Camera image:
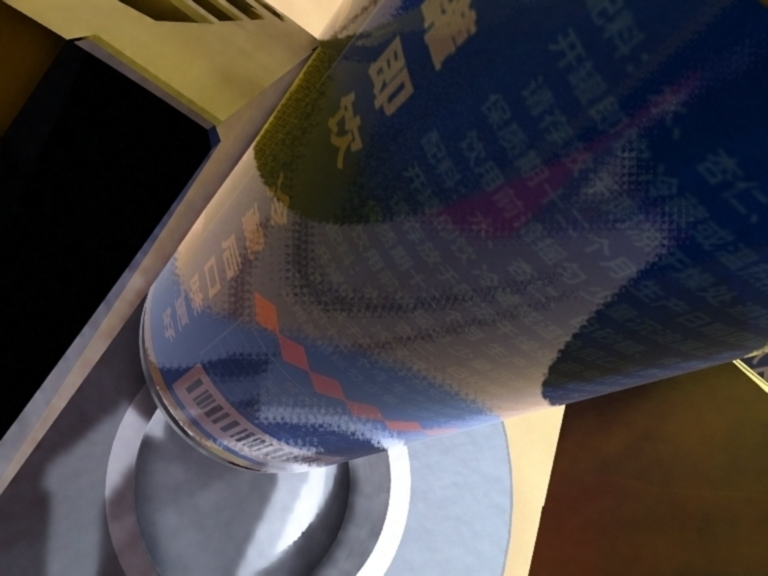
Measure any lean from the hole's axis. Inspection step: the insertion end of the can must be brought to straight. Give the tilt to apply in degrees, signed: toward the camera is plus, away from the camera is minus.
-6°

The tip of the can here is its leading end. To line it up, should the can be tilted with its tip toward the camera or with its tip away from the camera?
Tilt it 6° with its tip away from the camera.

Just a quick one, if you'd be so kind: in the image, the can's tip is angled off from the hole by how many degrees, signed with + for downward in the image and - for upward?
+2°

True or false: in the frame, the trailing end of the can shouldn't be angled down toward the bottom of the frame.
False

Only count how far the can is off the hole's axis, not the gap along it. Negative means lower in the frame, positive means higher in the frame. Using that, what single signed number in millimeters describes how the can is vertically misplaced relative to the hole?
+25.2 mm

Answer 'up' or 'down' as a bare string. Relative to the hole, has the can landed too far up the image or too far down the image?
up
